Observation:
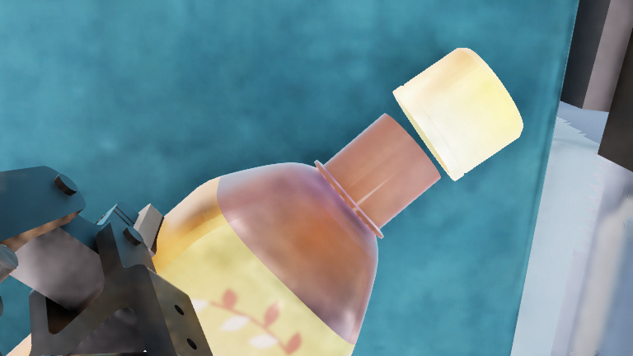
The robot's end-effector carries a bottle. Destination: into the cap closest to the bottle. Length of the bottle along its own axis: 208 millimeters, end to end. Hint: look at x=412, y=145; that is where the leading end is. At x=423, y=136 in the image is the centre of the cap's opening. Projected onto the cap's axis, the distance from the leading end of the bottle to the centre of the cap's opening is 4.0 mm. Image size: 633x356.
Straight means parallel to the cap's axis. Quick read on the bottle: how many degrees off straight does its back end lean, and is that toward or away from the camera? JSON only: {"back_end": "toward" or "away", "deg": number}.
{"back_end": "toward", "deg": 5}

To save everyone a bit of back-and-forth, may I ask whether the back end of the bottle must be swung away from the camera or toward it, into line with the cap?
Away

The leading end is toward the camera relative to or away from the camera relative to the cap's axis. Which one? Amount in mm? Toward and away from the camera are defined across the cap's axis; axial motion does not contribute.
Unclear from this view: probably between 5 mm toward and 19 mm away. A closer look or another angle would help.

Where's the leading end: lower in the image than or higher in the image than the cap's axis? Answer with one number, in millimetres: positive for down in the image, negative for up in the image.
0

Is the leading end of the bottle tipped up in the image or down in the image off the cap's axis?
up

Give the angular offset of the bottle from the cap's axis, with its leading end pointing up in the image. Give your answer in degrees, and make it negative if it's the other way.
7

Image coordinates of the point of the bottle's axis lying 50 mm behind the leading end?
x=283, y=257

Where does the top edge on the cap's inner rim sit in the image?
x=397, y=99

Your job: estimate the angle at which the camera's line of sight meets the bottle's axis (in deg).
84 deg

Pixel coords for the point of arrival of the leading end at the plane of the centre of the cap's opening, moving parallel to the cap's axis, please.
x=423, y=137
